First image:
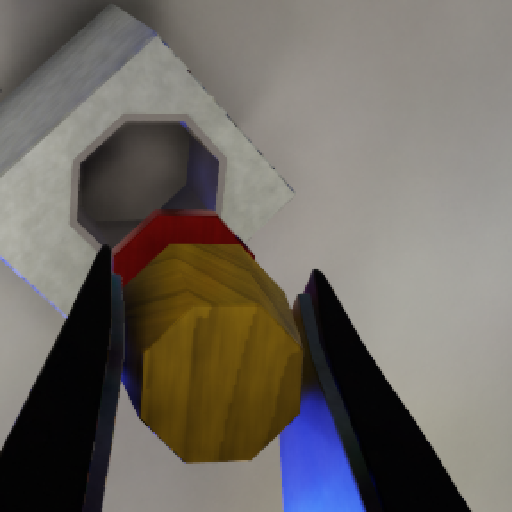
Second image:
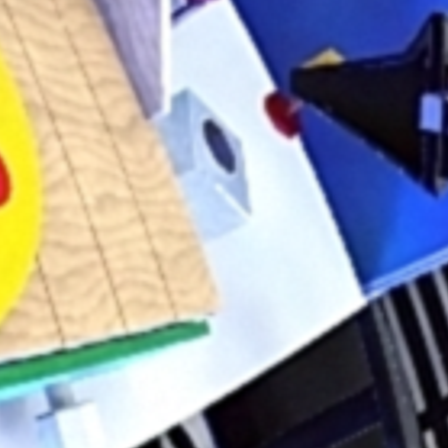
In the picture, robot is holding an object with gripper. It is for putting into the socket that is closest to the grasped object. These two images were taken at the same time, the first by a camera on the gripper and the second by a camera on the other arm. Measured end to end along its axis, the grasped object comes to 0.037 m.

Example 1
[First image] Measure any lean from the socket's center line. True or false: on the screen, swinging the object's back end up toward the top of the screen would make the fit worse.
True
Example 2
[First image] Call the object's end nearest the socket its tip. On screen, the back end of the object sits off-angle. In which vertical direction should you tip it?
Down
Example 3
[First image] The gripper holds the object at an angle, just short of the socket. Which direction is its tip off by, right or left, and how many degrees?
Right, 9 degrees
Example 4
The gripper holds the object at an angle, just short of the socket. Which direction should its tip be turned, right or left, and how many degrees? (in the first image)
Left, 9 degrees
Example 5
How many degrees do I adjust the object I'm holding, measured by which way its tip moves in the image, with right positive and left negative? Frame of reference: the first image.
-9°
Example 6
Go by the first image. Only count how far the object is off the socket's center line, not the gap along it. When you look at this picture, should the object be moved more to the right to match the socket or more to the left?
right
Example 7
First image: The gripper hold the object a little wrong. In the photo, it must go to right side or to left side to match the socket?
Right side
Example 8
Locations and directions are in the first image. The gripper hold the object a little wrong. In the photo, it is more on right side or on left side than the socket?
Left side
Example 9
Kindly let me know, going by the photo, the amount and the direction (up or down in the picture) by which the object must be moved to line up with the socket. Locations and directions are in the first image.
Up, 1.7 mm
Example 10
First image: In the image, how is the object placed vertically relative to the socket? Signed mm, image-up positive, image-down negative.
-1.7 mm
